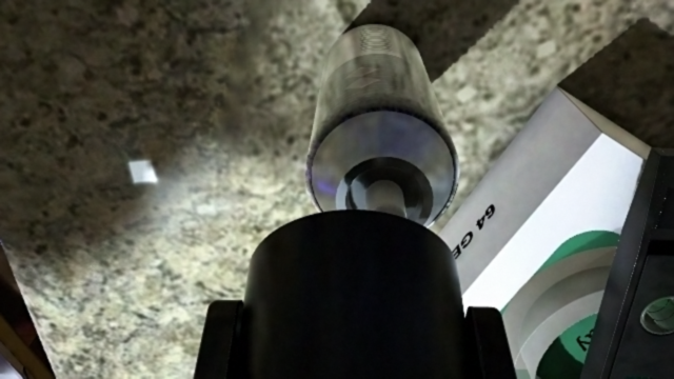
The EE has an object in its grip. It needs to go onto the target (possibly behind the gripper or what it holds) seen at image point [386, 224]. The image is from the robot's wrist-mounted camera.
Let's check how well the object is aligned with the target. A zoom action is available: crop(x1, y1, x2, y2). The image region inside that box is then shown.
crop(180, 49, 510, 379)
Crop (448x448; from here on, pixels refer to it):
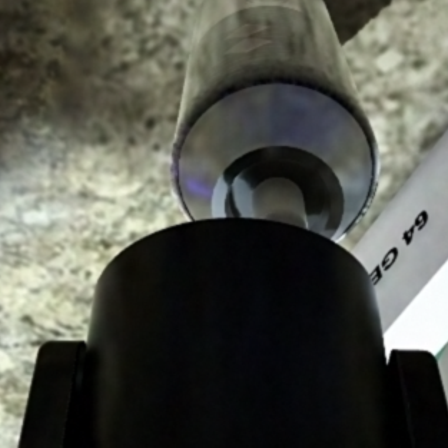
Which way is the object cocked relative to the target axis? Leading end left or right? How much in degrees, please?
Right, 1°
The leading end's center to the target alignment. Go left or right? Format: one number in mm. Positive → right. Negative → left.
9
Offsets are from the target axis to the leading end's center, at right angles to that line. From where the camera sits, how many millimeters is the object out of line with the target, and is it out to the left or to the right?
9 mm, to the left
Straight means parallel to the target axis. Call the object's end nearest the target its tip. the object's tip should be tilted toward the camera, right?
no
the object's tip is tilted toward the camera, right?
yes
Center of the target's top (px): [280, 237]
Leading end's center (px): [234, 311]
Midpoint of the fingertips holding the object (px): [234, 367]
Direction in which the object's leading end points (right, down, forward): [0.02, -0.71, 0.70]
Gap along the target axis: 28 mm
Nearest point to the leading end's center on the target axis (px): [286, 312]
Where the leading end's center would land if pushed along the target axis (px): [235, 237]
